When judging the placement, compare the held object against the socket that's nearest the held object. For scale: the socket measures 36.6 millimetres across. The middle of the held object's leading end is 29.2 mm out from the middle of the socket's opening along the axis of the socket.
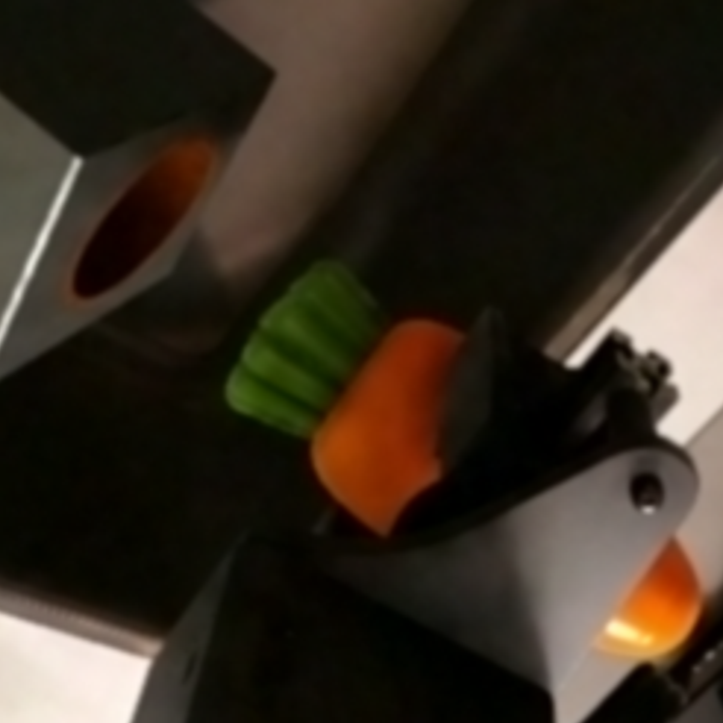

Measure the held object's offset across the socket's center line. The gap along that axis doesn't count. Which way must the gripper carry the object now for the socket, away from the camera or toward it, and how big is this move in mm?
Away from the camera, 4.7 mm.

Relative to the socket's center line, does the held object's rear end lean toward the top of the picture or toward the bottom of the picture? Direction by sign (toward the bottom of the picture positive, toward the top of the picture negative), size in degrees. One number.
-3.1

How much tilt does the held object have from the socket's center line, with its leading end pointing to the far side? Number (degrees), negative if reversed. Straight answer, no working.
-3.6

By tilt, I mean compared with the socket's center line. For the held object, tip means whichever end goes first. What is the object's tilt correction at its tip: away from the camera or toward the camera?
The tip needs 3.6° away from the camera.
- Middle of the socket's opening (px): (144, 220)
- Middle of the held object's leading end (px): (262, 315)
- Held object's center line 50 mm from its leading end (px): (491, 483)
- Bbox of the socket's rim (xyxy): [72, 141, 210, 298]
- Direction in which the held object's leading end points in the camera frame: [-0.81, -0.59, 0.05]
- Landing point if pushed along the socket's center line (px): (139, 214)
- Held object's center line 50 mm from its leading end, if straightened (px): (483, 497)
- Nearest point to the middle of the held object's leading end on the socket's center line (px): (265, 320)
